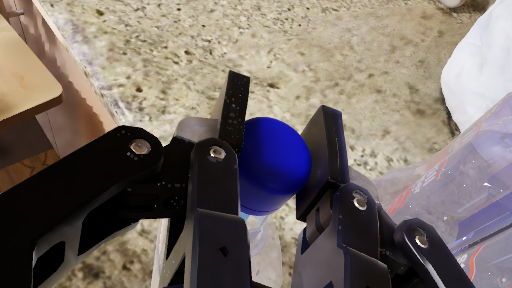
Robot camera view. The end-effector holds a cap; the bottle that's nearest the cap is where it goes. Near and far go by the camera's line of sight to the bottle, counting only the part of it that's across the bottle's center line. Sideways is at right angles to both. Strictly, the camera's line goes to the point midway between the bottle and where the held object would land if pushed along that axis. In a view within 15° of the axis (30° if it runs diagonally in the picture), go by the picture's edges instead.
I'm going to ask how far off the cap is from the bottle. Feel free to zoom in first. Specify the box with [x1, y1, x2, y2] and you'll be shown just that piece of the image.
[170, 138, 320, 288]
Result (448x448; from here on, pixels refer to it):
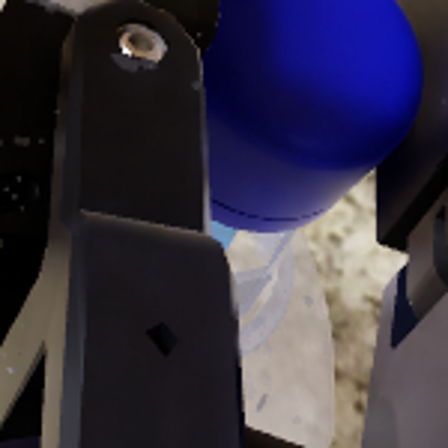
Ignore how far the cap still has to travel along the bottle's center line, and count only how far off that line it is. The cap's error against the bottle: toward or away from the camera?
Toward
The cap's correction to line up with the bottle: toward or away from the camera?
Away
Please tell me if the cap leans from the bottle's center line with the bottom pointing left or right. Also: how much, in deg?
left, 7 degrees
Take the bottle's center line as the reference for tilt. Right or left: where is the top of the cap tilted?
right
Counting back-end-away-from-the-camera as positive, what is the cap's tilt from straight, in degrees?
4 degrees
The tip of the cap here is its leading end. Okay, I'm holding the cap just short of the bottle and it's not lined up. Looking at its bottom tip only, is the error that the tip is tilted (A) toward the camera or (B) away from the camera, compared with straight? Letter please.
A
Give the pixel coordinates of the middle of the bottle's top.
(218, 207)
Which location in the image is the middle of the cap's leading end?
(245, 120)
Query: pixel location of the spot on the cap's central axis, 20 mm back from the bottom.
(315, 35)
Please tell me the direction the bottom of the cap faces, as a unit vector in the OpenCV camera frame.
[-0.38, 0.53, 0.76]
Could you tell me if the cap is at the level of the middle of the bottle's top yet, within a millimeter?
no
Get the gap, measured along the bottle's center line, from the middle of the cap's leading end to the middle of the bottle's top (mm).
25.6 mm
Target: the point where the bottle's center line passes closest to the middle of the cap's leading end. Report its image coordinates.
(264, 119)
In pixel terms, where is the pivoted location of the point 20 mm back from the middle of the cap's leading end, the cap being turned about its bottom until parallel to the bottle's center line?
(289, 32)
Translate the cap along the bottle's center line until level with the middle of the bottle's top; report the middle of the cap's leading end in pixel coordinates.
(201, 208)
